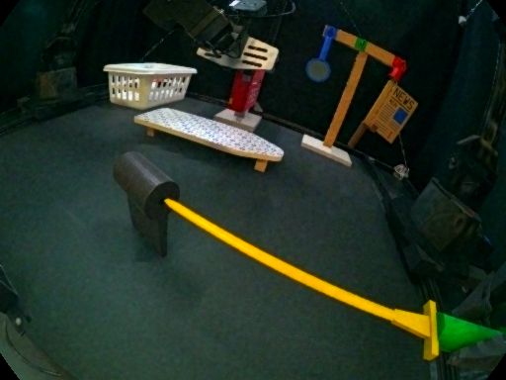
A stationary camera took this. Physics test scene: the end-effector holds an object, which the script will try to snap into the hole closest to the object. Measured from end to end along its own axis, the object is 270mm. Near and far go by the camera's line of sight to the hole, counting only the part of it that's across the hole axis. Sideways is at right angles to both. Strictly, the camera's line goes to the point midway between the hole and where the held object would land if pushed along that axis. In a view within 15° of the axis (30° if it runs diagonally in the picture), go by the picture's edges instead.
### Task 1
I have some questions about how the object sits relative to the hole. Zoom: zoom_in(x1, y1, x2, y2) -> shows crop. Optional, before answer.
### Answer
zoom_in(120, 150, 220, 250)
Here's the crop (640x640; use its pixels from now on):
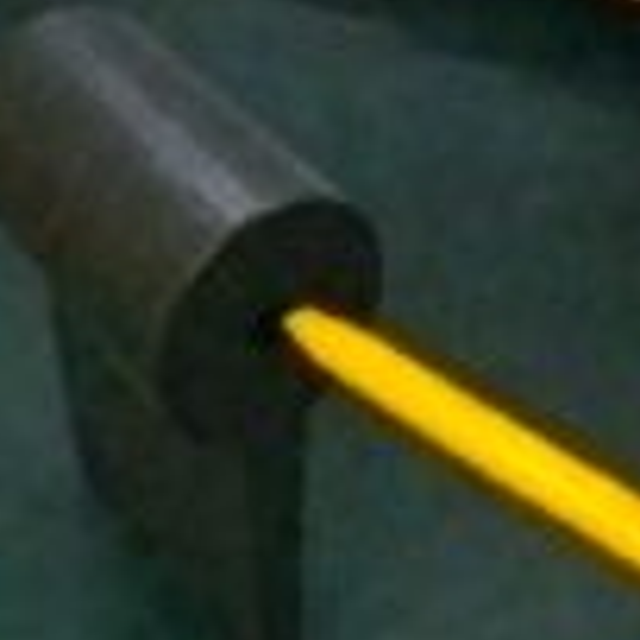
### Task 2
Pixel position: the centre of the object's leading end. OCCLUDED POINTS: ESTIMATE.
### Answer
(293, 315)
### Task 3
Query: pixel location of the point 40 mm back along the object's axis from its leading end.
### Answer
(592, 504)
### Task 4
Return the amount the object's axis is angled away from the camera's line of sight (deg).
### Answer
47°
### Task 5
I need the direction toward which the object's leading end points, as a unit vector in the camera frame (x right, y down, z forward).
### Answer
[-0.85, -0.37, 0.39]
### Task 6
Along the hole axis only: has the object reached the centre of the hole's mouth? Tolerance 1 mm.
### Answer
No
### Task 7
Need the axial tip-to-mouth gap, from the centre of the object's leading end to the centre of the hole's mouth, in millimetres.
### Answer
8.0 mm
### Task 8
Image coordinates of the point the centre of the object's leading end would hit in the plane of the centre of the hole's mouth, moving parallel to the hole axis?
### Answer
(248, 275)
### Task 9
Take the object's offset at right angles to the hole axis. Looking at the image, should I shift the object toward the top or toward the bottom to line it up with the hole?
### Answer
Shift it toward the bottom of the image.
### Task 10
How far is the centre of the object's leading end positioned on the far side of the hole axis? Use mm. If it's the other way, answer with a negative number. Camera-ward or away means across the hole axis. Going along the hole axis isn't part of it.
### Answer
-9.0
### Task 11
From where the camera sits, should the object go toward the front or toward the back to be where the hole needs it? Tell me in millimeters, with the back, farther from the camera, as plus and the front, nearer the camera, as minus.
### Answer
+9.0 mm
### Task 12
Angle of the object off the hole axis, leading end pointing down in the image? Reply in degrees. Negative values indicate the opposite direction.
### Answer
6
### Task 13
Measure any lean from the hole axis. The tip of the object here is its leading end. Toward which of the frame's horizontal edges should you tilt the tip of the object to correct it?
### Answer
Toward the top edge
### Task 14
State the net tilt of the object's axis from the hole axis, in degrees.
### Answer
8°
